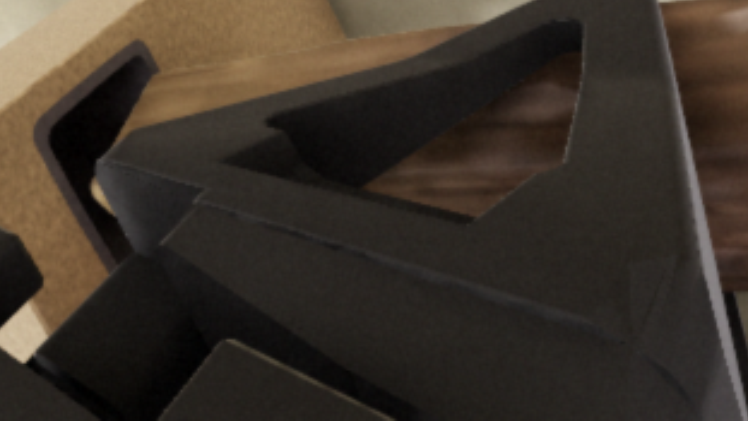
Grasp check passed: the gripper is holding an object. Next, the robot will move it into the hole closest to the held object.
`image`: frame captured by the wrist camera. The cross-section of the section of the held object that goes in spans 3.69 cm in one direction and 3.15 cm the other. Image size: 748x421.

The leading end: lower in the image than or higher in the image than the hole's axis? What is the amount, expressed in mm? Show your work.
Leading end at x=165, y=177, hole at x=136, y=163
Gap along the axis ≈ 6.3 mm
Pushed straight in, it lands at x=145, y=180
Its miss has a component of 18.3 px toward the bottom of the picture
Scale that way ≈ 4.75 px/mm
Offset = 18.3 / 4.75 = 3.9 mm
Answer: Lower, 3.9 mm
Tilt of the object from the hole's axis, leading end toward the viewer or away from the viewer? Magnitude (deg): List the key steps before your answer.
If it were straight, the object would be seen about 46° from end-on
It's seen about 47° from end-on
Its rear end leans 47 - 46 = 1° away from the viewer, so its leading end points toward the viewer
Answer: Toward, 1°
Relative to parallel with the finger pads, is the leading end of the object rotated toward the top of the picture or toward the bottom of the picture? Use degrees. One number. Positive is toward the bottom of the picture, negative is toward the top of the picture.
3
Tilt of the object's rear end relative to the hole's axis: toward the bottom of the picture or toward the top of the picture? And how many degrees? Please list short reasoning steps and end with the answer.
Leading end at x=165, y=177
50 mm back along its center line: x=367, y=163
If it were straight, that would be at x=361, y=145
The difference has a component of 19.5 px toward the bottom of the picture
At about 5.74 px/mm, that's 19.5 / 5.74 = 3.4 mm
Its rear end leans asin(3.4 / 50) = 4° that way, so its leading end points toward the top of the picture
Answer: Down, 4°
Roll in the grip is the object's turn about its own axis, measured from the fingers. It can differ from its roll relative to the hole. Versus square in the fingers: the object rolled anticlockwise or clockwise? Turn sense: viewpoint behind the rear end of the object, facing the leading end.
Anticlockwise
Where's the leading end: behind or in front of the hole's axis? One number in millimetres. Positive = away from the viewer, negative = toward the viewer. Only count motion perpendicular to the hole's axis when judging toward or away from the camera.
2.2
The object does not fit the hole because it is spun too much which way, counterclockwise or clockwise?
counterclockwise
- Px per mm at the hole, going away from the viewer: 3.4
